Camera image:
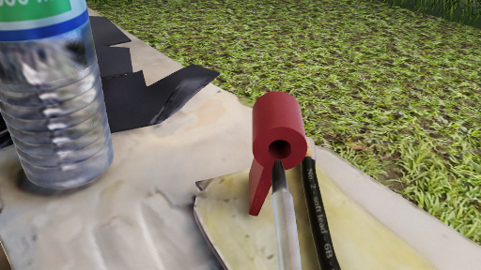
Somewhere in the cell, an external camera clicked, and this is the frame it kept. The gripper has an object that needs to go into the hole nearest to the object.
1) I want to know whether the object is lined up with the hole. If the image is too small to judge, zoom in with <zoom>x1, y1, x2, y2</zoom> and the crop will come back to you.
<zoom>240, 110, 350, 220</zoom>
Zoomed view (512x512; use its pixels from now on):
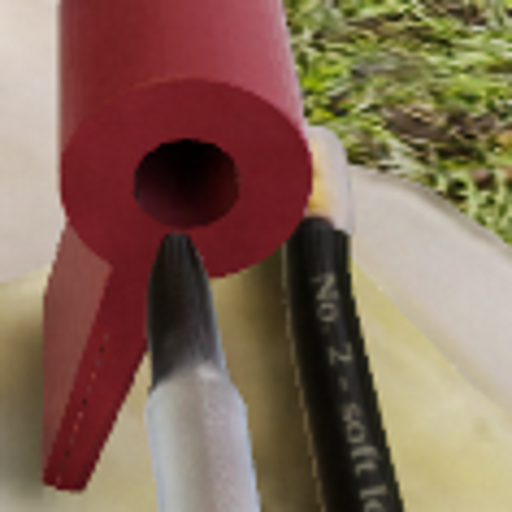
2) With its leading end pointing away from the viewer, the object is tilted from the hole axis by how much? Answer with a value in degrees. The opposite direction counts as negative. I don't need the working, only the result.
-9.1
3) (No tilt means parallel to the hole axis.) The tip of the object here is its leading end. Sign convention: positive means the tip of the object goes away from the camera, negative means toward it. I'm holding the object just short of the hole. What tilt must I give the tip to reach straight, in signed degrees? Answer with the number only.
9.1
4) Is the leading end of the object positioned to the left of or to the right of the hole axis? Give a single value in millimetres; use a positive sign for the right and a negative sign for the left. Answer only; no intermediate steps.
-1.6
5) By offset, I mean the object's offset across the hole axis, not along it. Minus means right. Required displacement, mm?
-1.6 mm
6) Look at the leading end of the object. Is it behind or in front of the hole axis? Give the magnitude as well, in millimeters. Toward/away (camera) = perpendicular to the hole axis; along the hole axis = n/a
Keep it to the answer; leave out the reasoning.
behind, 2.0 mm
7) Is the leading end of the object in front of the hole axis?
no
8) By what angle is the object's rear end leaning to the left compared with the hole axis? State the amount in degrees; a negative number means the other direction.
-0.5
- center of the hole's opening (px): (186, 184)
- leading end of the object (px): (176, 240)
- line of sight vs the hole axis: 35.9°
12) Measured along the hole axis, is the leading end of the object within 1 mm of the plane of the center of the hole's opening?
no
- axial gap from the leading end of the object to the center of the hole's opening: 7.5 mm
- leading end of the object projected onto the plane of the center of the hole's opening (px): (172, 200)
